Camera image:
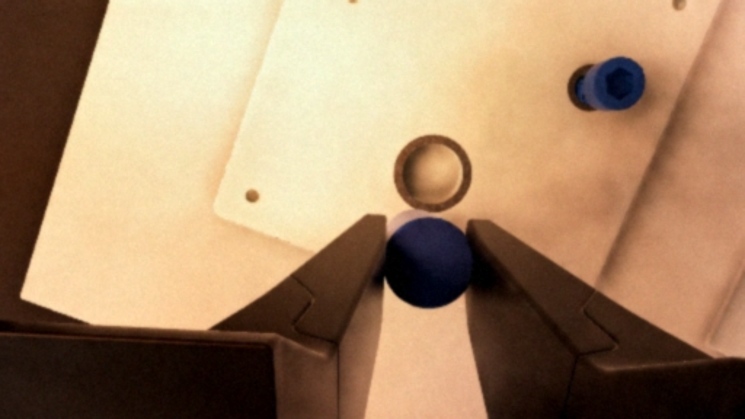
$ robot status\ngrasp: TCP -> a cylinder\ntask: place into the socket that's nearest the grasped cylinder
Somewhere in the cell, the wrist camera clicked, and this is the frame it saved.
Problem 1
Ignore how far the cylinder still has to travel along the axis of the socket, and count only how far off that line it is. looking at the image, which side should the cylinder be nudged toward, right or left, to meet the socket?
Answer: right
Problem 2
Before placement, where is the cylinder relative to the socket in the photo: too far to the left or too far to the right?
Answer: It's too far to the left.
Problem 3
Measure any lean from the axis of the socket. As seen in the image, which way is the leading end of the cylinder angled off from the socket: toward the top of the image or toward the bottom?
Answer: bottom
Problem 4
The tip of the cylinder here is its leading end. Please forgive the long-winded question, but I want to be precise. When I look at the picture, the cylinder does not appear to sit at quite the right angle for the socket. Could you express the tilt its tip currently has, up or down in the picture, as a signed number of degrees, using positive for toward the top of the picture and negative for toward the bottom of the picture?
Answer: -6°
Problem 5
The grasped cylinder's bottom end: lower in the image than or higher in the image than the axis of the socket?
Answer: lower
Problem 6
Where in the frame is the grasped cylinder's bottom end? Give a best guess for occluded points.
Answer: (414, 239)
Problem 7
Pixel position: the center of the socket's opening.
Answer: (432, 174)
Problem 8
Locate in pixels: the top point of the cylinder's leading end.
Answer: (414, 208)
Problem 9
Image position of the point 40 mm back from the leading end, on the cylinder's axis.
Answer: (426, 257)
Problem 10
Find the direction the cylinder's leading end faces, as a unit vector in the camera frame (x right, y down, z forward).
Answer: [0.02, -0.03, 1.00]
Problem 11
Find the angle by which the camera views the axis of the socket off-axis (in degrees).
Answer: 7 degrees
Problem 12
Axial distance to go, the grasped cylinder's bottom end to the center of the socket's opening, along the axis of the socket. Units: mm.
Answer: Unclear from nearly end-on: roughly 11 to 28 mm. A look from the side would help.
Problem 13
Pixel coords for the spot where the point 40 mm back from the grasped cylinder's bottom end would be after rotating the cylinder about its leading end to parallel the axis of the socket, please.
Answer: (428, 280)
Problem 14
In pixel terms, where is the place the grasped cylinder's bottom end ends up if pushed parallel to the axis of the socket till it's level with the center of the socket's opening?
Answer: (411, 229)
